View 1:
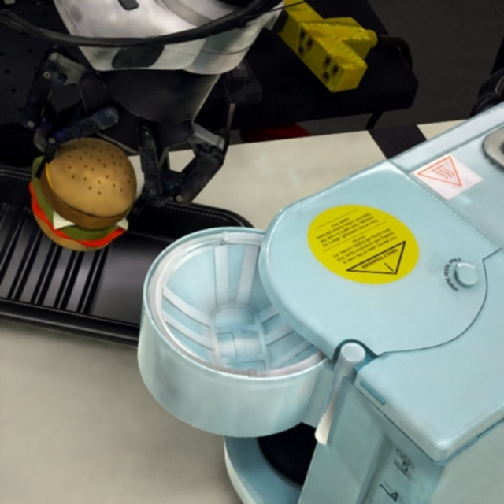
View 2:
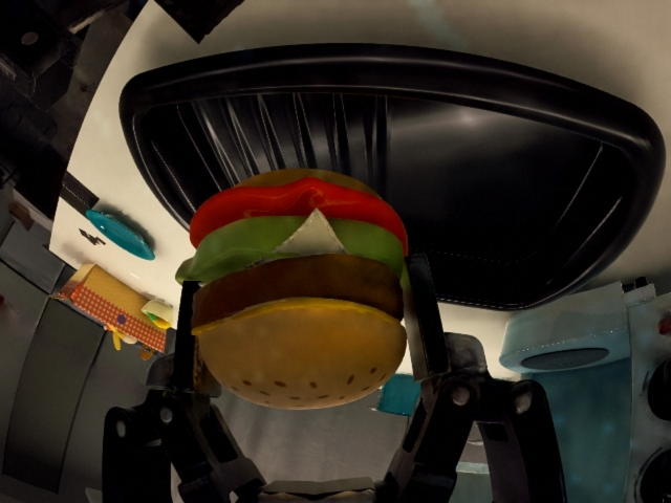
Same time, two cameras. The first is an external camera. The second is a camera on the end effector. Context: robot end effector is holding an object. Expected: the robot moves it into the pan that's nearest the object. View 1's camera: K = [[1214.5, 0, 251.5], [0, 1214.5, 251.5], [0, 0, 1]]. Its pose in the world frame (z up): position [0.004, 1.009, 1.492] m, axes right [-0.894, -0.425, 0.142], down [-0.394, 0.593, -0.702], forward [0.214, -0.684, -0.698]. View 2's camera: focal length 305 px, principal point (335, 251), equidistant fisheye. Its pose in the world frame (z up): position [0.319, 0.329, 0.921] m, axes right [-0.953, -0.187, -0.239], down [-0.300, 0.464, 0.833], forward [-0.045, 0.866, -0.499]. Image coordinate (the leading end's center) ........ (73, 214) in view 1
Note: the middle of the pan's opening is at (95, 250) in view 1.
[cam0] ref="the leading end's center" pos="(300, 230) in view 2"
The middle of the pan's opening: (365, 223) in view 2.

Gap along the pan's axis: 18 mm
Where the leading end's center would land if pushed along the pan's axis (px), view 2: (314, 194)

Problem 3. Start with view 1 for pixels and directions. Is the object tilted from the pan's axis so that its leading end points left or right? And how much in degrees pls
Left, 17°
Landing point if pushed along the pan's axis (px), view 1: (72, 231)

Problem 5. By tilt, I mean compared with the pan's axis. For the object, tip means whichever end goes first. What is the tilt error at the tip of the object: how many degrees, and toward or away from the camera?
8° away from the camera

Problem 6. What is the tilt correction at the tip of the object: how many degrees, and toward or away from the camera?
8° toward the camera
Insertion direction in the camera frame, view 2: [0.24, -0.83, 0.50]
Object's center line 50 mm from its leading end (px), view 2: (306, 363)
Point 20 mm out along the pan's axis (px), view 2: (356, 261)
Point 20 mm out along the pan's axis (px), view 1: (97, 231)
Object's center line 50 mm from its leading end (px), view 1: (95, 174)

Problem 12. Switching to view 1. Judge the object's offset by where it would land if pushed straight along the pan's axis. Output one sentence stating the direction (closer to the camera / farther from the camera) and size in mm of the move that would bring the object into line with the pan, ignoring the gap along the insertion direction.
Move it 19 mm closer to the camera.

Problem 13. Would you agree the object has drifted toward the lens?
No

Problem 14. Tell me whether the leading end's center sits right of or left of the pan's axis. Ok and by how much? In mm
Left, 18 mm

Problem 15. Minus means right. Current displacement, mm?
18 mm
